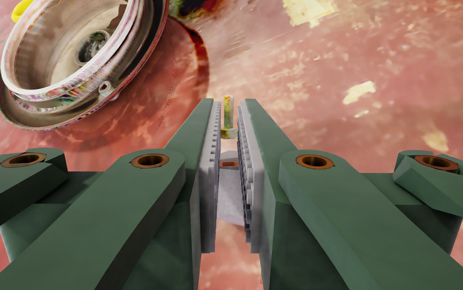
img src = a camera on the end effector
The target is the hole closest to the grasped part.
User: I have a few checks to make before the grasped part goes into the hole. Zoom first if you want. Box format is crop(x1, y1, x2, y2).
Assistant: crop(170, 60, 280, 170)
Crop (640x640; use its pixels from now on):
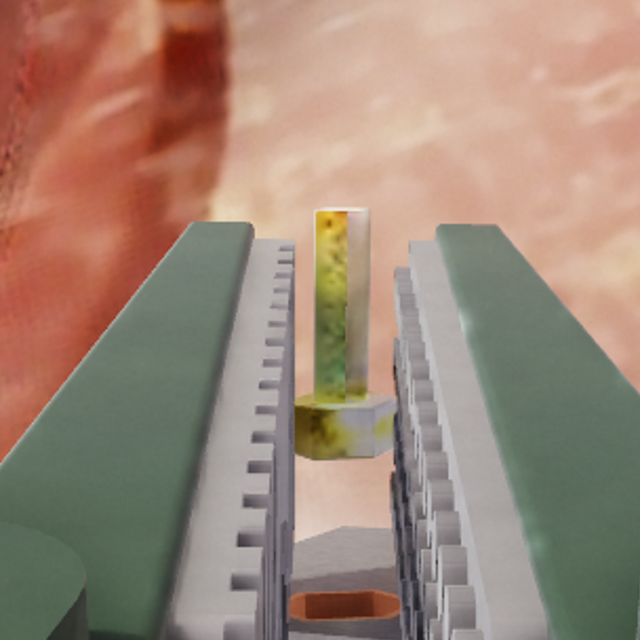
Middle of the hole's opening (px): (342, 605)
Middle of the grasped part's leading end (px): (341, 450)
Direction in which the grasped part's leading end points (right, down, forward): [0.03, 0.97, 0.24]
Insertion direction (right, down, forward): [0.04, 0.99, 0.15]
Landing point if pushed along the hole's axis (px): (346, 603)

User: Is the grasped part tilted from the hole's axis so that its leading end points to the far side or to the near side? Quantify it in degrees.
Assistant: 5.2 deg to the far side

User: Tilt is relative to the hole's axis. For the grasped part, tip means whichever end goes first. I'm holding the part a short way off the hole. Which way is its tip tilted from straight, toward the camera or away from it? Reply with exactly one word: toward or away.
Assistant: away
